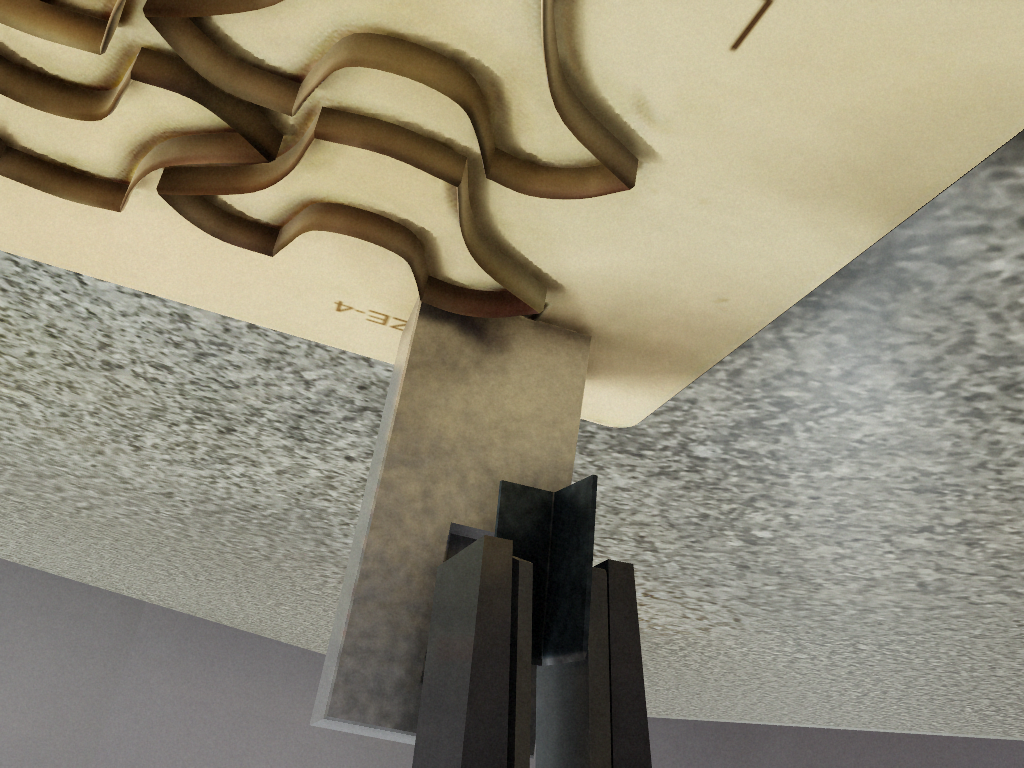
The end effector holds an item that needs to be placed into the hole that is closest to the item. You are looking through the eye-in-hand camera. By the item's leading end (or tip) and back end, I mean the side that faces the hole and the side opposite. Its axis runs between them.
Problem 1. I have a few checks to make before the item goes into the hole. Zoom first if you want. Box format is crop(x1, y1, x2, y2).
crop(240, 358, 650, 768)
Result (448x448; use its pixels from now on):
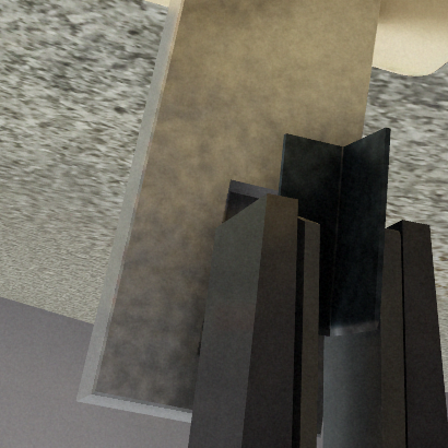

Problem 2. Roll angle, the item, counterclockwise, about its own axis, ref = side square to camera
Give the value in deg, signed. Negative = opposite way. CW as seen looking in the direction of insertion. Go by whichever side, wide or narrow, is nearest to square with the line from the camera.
-26

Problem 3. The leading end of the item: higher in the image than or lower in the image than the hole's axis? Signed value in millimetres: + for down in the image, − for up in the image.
0

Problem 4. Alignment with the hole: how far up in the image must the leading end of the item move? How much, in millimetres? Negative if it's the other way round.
0

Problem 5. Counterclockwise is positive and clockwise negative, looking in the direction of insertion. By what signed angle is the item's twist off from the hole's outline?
+4°

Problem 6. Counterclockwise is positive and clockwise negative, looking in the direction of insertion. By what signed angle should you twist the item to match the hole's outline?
-4°

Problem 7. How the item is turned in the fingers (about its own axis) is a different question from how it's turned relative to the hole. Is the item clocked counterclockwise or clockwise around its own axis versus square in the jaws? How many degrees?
Clockwise, 1°

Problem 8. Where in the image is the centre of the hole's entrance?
(252, 272)

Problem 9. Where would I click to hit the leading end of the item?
(307, 233)

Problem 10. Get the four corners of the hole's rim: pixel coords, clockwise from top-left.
(230, 179), (303, 196), (275, 371), (196, 355)

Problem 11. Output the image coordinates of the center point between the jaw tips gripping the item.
(321, 233)

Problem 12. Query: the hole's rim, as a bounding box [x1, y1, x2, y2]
[196, 179, 303, 371]

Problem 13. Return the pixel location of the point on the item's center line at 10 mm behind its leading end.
(344, 221)

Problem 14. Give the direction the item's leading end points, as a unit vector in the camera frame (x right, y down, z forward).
[-0.44, 0.32, 0.84]

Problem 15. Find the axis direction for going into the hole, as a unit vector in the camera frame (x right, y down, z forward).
[-0.29, 0.37, 0.89]

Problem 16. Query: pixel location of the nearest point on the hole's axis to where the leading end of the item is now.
(318, 231)

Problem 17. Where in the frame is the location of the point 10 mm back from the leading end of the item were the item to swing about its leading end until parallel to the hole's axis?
(331, 218)

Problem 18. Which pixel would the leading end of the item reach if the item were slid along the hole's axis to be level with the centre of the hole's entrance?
(242, 274)
